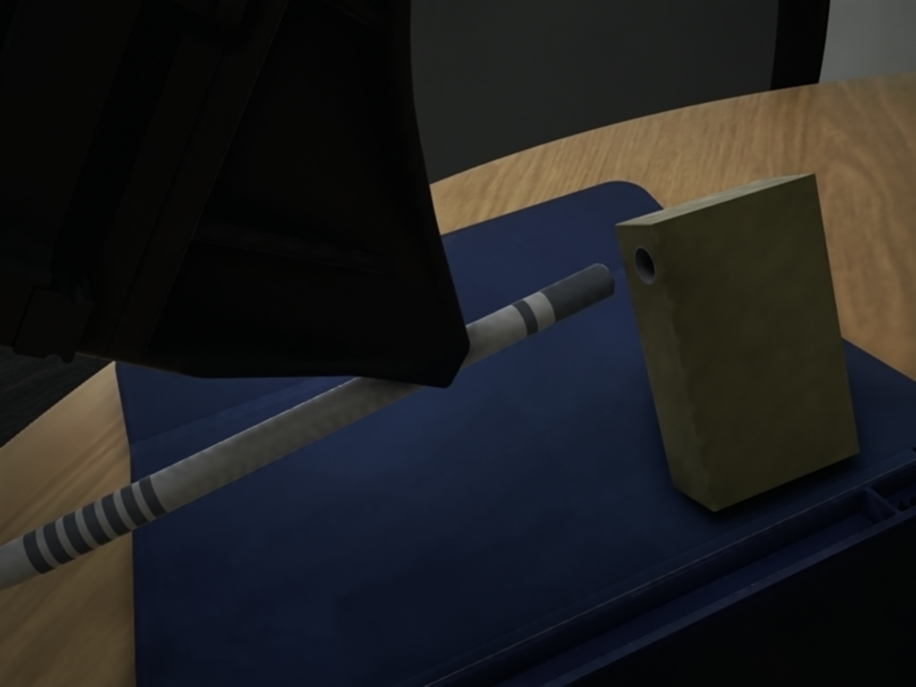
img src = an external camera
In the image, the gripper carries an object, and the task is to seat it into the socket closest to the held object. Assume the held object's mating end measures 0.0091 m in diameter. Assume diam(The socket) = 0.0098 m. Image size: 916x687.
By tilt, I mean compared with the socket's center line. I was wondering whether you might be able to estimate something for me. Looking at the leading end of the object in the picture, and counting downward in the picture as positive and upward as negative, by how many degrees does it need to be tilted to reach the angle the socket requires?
+7.0°

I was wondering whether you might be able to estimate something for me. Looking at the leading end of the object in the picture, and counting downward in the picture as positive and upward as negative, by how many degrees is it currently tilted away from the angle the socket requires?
-7.0°

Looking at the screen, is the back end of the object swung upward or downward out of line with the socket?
downward

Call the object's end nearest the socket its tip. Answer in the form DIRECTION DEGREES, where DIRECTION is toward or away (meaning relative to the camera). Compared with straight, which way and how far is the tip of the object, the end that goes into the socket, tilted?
away 2.8

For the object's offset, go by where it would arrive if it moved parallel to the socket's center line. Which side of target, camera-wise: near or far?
Near.
